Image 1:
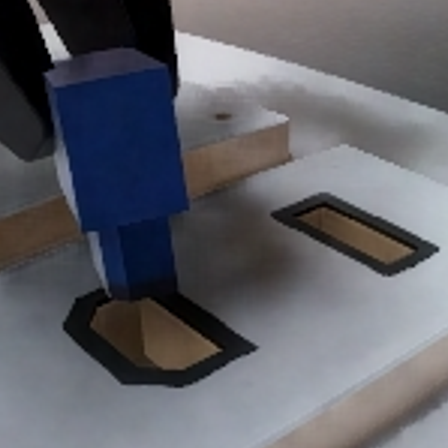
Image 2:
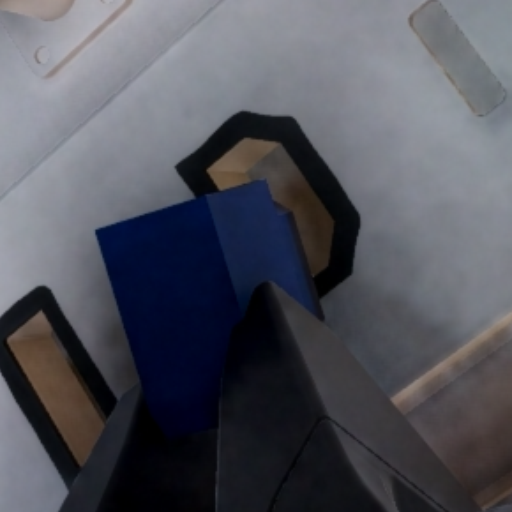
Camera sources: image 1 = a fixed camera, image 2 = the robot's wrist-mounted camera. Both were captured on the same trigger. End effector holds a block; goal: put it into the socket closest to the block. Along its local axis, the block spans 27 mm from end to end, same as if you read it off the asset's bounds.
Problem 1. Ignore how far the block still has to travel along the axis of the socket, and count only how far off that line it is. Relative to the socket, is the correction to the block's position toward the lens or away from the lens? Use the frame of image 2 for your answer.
Away from the lens

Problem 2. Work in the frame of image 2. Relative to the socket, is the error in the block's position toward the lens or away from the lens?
Toward the lens

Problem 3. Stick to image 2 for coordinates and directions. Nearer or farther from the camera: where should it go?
farther

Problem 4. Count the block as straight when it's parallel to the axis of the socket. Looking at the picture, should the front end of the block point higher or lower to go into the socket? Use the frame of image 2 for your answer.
lower

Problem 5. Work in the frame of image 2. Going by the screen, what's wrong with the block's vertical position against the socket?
It's low

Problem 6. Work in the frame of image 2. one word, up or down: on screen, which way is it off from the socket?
down

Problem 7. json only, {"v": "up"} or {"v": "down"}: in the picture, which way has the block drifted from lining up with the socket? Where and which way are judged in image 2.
{"v": "down"}

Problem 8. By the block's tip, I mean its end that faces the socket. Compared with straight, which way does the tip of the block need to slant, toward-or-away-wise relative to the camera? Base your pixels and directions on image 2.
Toward the camera

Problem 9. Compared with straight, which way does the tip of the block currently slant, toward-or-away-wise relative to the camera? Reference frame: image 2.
Away from the camera
